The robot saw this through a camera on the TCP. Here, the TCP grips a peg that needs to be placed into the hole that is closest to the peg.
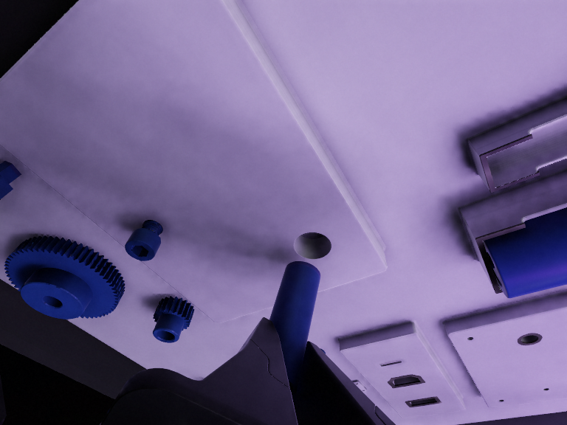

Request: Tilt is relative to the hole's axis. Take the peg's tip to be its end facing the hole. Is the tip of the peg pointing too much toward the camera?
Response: Yes

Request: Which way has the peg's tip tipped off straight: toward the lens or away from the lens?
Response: Toward the lens, by 2.0°.

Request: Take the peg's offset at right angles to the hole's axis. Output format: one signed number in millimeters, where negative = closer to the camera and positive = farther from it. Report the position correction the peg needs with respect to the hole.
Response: -6

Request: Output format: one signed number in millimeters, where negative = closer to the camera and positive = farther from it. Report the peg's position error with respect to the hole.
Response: 6

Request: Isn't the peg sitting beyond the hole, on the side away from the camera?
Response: Yes

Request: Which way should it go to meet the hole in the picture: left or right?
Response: Right

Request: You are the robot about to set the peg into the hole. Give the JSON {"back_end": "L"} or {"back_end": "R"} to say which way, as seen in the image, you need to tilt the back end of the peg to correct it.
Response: {"back_end": "R"}

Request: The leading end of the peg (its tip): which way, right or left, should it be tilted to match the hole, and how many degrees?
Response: Left, 10.0°
